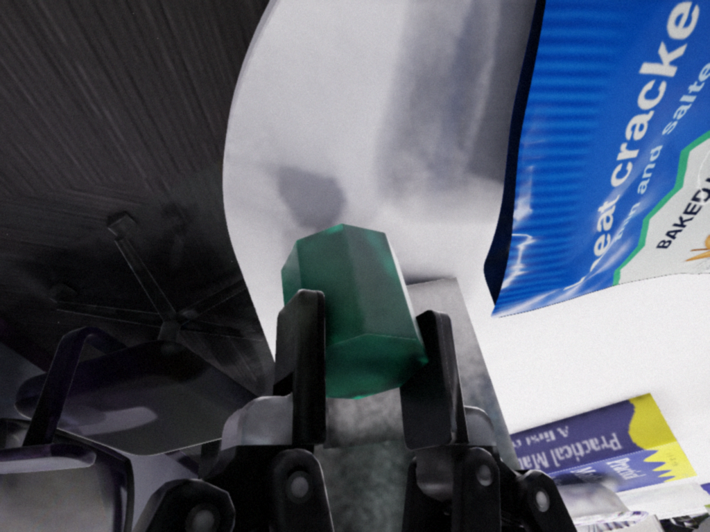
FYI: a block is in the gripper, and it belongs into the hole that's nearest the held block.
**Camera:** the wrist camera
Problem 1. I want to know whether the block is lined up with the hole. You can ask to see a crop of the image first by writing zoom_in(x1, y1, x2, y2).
zoom_in(200, 220, 490, 510)
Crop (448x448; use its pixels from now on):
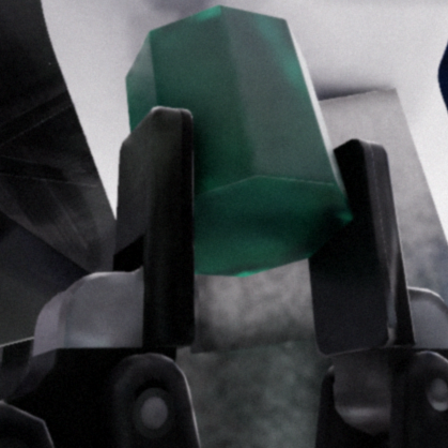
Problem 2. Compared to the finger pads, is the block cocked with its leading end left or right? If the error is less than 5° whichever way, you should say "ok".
right
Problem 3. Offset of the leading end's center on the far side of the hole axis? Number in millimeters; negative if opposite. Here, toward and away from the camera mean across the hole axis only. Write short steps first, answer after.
Leading end at (260, 183), hole at (259, 258)
Gap along the axis ≈ 35.1 mm
Pushed straight in, it lands at (274, 245)
Its miss has a component of 8.2 px away from the camera
Scale that way ≈ 3.62 px/mm
Offset = 8.2 / 3.62 = 2.3 mm
=> 2.3
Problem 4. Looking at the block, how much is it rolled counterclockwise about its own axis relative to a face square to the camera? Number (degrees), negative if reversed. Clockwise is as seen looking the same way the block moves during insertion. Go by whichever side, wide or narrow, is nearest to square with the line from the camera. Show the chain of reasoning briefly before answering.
Across its leading end, its midline runs from (222, 195) to (298, 170)
Square to the camera, that would run from (226, 208) to (293, 158)
So it's rolled about 21° clockwise
=> -21
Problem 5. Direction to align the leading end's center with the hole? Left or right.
left
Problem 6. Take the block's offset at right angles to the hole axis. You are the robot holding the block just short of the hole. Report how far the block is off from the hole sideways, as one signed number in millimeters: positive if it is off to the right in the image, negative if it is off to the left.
+4.6 mm
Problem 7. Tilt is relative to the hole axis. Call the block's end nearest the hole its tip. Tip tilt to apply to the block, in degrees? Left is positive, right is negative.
+12°
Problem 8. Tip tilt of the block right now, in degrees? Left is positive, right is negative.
-12°
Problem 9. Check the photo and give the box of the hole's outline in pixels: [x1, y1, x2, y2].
[178, 172, 354, 357]
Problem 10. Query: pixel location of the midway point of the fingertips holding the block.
(254, 135)
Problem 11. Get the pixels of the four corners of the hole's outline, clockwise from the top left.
(178, 197), (319, 172), (354, 330), (190, 357)
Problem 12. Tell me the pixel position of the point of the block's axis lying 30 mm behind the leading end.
(212, 116)
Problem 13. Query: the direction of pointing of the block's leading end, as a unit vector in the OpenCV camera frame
[0.33, 0.55, 0.77]
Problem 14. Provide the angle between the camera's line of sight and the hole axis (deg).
23°
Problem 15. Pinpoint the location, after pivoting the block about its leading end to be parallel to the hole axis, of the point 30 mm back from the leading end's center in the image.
(243, 107)
